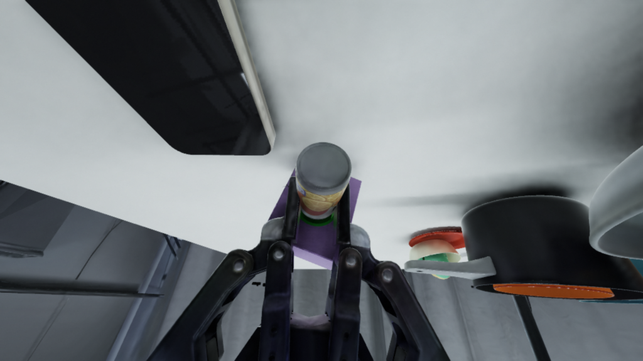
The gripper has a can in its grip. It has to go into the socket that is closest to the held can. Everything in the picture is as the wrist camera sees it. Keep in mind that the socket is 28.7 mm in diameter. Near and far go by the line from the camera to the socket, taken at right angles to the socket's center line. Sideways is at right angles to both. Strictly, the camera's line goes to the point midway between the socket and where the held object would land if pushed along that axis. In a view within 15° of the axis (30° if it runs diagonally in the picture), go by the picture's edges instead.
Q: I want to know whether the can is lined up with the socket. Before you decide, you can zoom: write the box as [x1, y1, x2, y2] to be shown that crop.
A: [260, 120, 370, 230]
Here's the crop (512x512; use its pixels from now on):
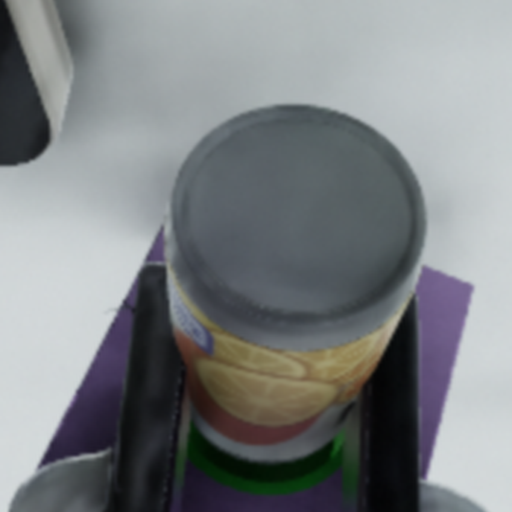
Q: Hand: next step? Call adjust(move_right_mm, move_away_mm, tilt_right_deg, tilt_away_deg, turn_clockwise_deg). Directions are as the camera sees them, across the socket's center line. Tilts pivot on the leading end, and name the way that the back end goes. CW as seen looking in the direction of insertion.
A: adjust(0.6, 0.4, 5, 8, 0)
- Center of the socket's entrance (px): (264, 394)
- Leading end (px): (268, 377)
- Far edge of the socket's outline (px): (298, 325)
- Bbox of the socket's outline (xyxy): [174, 315, 352, 482]
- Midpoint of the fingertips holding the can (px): (277, 300)
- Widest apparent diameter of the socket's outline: 181 px
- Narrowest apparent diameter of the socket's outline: 163 px
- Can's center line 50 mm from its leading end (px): (300, 211)
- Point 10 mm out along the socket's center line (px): (278, 367)
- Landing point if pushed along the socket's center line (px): (260, 394)
